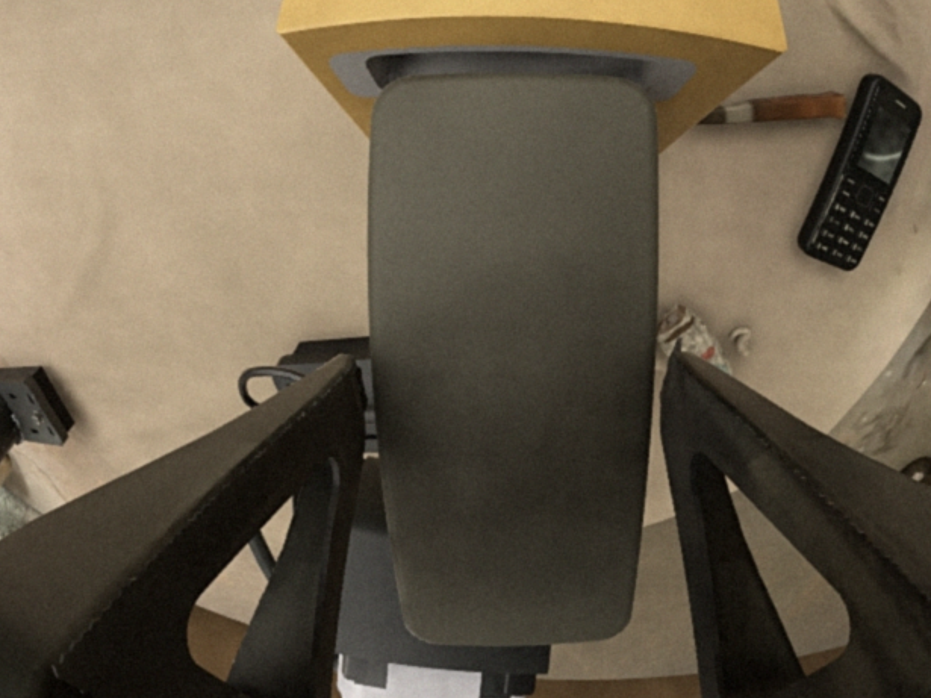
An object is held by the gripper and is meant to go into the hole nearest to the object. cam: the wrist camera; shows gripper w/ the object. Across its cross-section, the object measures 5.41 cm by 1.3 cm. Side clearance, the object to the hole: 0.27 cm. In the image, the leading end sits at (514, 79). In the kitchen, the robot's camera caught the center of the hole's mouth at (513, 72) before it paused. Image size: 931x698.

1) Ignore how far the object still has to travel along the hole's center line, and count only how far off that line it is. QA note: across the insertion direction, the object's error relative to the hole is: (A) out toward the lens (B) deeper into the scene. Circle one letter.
A
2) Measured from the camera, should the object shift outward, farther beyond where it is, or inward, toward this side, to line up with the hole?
Outward
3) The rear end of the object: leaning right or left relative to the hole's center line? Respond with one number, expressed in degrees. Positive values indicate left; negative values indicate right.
0
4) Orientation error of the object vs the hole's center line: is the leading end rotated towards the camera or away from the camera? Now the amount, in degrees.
4° towards
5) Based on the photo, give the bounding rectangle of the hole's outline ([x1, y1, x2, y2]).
[360, 56, 666, 97]
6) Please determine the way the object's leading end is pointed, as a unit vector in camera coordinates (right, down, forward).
[0.00, -0.99, -0.11]
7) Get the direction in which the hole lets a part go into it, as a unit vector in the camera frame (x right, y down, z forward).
[0.00, -1.00, -0.05]
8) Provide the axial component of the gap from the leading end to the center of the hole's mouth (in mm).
4.1
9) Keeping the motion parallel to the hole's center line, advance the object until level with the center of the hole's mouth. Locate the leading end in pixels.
(515, 61)
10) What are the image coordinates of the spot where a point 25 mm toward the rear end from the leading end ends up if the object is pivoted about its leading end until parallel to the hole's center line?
(513, 202)
